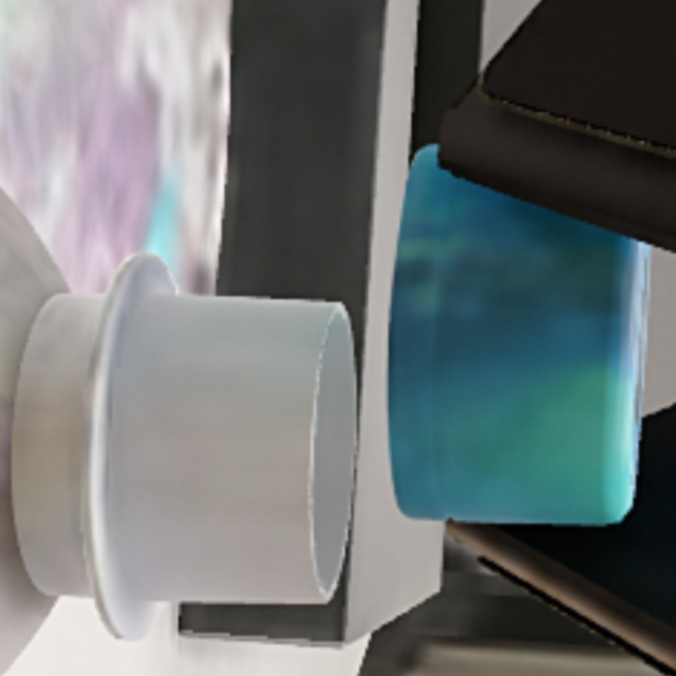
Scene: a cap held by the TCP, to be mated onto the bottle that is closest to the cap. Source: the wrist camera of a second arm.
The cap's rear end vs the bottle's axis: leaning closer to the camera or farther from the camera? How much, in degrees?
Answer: closer, 1 deg

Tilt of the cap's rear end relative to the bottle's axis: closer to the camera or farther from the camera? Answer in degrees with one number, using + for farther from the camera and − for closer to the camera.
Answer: -1

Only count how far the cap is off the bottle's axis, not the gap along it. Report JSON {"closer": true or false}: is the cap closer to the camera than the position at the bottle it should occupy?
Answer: {"closer": false}

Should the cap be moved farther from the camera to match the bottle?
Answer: No
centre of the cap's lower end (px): [415, 334]
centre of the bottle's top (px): [333, 453]
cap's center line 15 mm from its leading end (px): [614, 335]
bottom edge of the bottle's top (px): [327, 604]
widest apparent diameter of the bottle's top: 304 px
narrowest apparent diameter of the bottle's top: 46 px
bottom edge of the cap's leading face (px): [406, 518]
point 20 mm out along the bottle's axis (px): [601, 461]
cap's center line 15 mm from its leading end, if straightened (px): [614, 334]
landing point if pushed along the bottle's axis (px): [349, 334]
